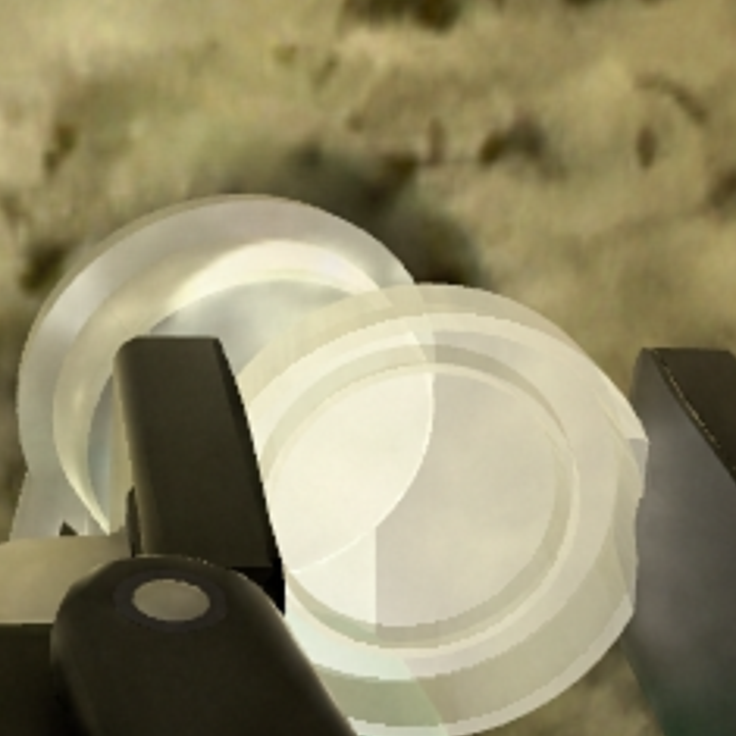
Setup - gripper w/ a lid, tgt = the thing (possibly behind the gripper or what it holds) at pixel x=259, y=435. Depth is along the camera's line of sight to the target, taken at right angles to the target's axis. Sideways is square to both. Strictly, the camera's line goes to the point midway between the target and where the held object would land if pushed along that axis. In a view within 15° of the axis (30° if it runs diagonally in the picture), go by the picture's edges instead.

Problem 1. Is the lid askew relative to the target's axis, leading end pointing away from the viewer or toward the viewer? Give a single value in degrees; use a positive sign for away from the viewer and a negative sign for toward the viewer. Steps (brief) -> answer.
Leading end at (409, 489)
10 mm back along its center line: (437, 553)
If it were straight, that would be at (462, 556)
The difference has a component of 16.5 px toward the viewer
At about 12.25 px/mm, that's 16.5 / 12.25 = 1.3 mm
Its tail end leans asin(1.3 / 10) = 7° that way, so its leading end points away from the viewer
Answer: 7

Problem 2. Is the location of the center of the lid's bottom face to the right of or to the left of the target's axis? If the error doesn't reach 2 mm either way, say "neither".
right

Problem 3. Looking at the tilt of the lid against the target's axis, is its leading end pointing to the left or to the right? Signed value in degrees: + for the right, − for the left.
7

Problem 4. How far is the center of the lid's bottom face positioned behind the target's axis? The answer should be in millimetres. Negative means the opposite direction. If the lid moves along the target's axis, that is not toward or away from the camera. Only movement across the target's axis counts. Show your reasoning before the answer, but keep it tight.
Leading end at (409, 489), target at (259, 435)
Gap along the axis ≈ 6.1 mm
Pushed straight on, it lands at (379, 451)
Its miss has a component of 83.3 px away from the viewer
Scale that way ≈ 11.7 px/mm
Offset = 83.3 / 11.7 = 7.1 mm
Answer: 7.1

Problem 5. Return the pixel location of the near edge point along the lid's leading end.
(291, 320)

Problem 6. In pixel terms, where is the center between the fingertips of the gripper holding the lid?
(412, 465)

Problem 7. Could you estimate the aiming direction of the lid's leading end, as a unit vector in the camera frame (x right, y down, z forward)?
[-0.03, -0.33, 0.94]

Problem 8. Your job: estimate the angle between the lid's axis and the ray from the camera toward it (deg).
28 degrees
